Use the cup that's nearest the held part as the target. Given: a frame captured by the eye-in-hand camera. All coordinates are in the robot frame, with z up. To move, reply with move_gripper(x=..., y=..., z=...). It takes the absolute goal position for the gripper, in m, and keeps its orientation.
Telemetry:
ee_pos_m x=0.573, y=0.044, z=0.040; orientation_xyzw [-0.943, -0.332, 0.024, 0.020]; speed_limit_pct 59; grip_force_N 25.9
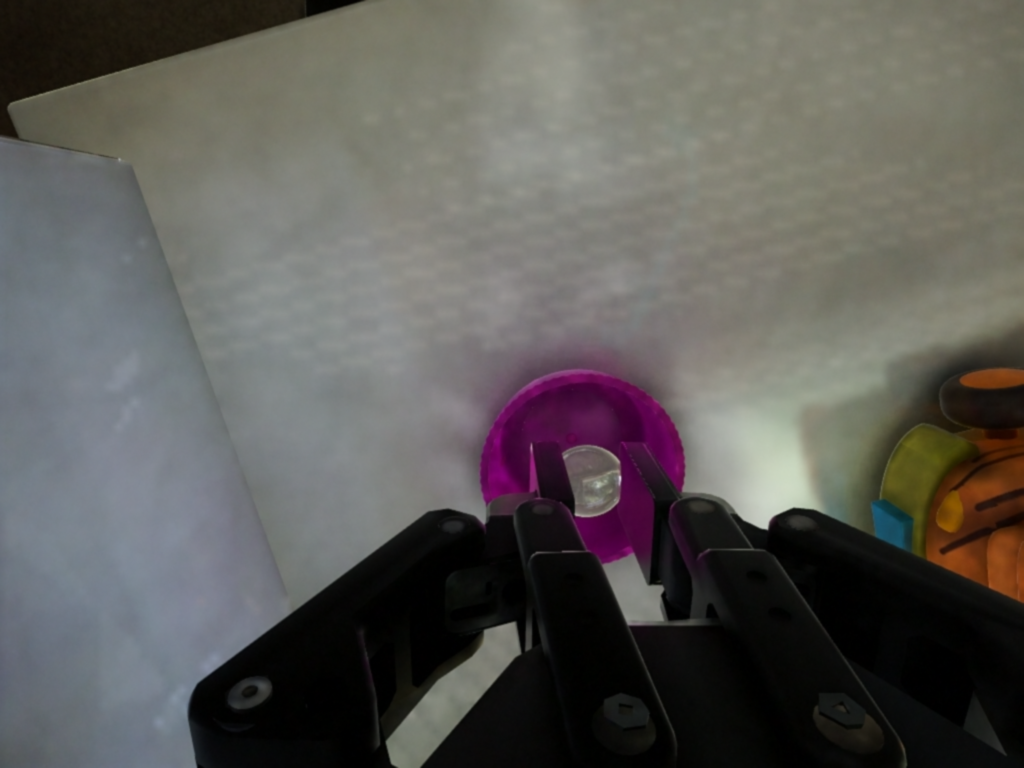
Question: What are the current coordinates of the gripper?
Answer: x=0.573, y=0.044, z=0.040
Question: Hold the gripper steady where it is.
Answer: move_gripper(x=0.573, y=0.044, z=0.040)
